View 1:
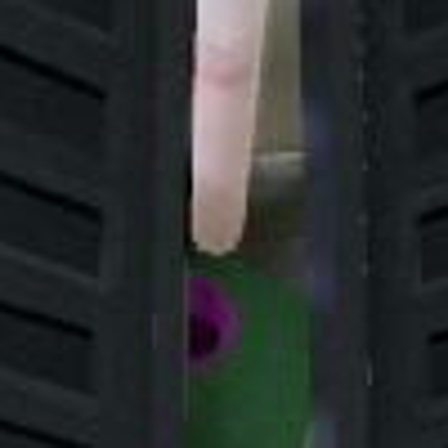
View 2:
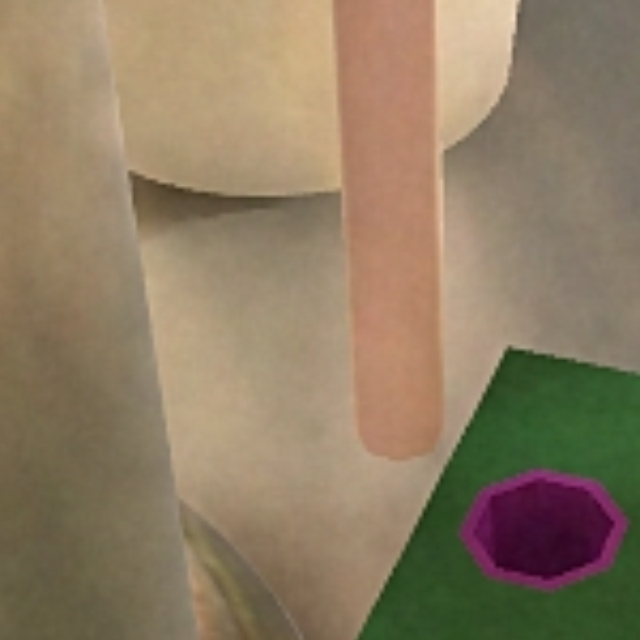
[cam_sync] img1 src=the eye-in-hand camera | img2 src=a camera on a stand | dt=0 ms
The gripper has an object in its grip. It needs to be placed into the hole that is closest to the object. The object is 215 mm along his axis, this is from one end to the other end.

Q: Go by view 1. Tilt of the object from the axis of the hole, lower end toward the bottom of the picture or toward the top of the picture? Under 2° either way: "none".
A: up
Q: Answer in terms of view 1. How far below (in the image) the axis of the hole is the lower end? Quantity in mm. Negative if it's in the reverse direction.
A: -9
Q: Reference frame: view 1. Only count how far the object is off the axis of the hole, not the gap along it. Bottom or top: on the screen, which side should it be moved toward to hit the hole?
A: bottom
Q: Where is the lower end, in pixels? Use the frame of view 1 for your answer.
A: (216, 230)
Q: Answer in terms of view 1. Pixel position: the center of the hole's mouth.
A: (186, 319)
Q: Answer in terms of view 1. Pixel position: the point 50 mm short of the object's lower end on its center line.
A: (219, 160)
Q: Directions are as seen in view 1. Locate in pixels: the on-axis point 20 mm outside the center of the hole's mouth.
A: (184, 292)
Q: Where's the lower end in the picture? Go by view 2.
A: (399, 434)
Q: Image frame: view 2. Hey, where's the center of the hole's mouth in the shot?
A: (543, 528)
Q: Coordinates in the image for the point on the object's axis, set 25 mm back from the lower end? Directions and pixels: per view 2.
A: (389, 112)
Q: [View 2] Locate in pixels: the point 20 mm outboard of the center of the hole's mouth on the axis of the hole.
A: (537, 295)
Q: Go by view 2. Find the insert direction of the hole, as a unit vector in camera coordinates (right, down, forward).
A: [-0.05, 0.71, 0.70]
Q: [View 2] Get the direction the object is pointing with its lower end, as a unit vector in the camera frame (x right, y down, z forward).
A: [-0.09, 0.72, 0.69]
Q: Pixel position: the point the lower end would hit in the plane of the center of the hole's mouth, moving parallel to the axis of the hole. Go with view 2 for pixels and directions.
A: (405, 502)
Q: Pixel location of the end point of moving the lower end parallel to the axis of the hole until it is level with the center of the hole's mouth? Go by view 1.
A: (216, 239)
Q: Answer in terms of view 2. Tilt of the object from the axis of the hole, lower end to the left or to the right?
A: left
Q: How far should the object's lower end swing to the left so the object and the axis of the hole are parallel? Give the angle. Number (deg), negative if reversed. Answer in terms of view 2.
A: -2.4
